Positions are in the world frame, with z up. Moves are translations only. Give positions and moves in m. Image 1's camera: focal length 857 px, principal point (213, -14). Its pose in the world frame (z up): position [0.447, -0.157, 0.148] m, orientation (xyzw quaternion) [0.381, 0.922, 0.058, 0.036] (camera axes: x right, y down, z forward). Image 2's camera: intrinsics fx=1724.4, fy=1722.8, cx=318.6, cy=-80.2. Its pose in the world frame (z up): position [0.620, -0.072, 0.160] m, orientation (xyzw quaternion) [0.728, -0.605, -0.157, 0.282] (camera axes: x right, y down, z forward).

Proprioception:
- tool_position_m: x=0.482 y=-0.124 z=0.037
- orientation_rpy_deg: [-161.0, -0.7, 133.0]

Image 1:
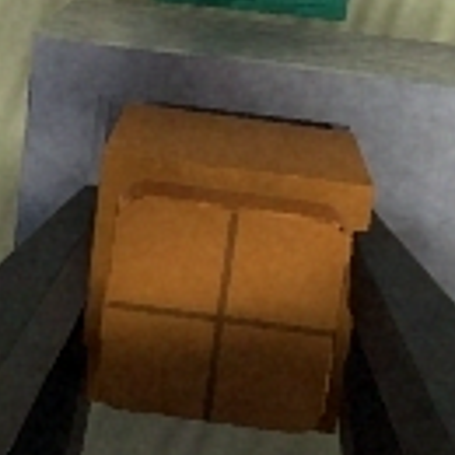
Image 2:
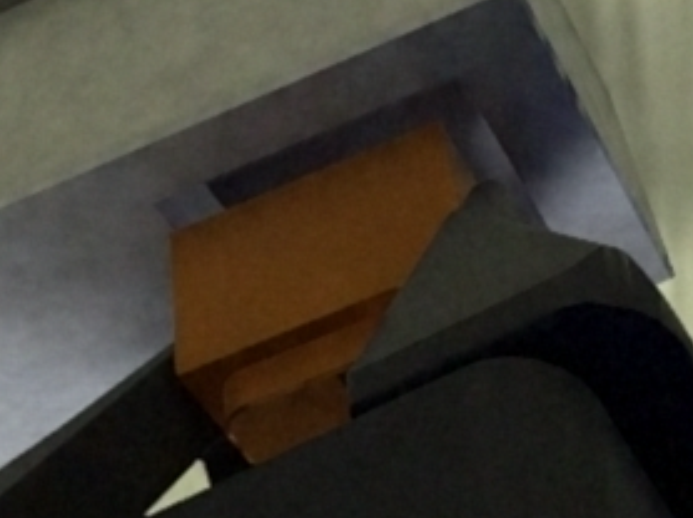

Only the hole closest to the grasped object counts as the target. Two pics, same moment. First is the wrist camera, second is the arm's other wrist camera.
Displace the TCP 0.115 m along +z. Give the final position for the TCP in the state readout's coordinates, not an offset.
x=0.482 y=-0.124 z=0.152

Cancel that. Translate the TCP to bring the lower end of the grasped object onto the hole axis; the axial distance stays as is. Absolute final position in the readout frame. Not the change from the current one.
x=0.485 y=-0.125 z=0.037
